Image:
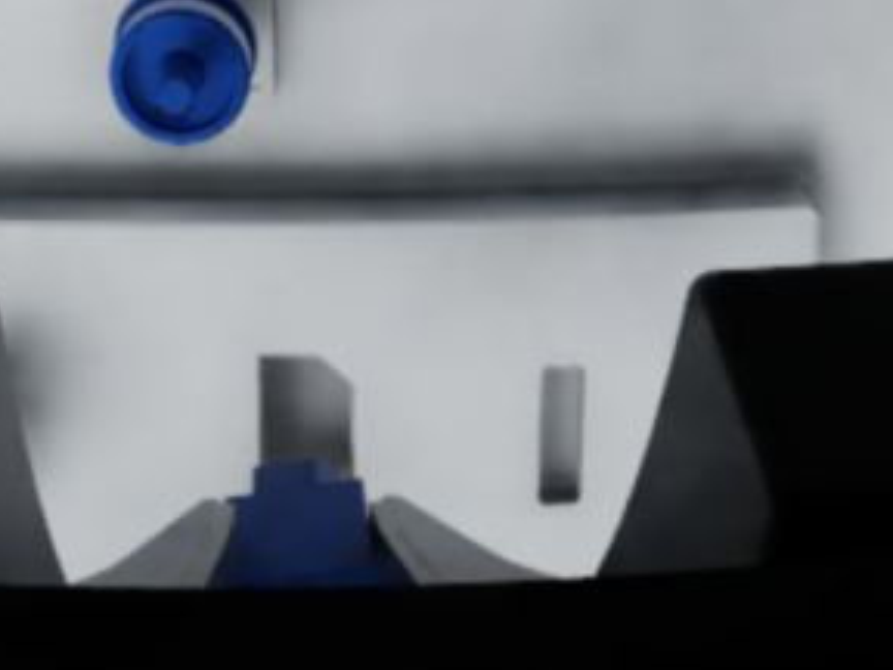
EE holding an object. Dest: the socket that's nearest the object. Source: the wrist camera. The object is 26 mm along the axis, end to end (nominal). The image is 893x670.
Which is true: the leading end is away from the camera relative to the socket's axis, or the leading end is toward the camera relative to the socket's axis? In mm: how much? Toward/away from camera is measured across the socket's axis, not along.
Toward, 2.4 mm
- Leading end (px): [309, 538]
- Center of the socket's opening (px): [307, 435]
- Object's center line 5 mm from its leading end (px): [311, 563]
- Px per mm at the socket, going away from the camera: 8.4
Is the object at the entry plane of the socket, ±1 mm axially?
No
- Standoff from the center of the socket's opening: 29.7 mm
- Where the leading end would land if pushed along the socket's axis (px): [305, 414]
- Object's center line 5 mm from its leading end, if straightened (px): [310, 563]
